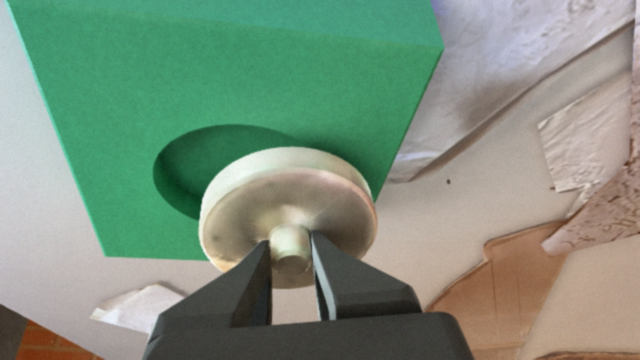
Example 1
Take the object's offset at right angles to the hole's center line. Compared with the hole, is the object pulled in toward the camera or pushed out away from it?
Pushed out

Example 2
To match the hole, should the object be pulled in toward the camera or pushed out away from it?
Pulled in

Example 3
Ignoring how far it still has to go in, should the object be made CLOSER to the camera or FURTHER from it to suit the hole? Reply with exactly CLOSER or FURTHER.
CLOSER

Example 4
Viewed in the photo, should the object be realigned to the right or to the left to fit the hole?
Left

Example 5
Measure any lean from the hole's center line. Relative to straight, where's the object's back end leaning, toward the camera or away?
It's leaning toward the camera.

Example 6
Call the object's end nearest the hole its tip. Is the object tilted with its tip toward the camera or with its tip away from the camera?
It's tilted 11.2° with its tip away from the camera.

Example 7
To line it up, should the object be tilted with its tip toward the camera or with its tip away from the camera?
Tilt it 11.2° with its tip toward the camera.

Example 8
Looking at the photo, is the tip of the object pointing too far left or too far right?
It's pointing too far left.

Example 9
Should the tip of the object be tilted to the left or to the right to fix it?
The tip should be tilted to the right.
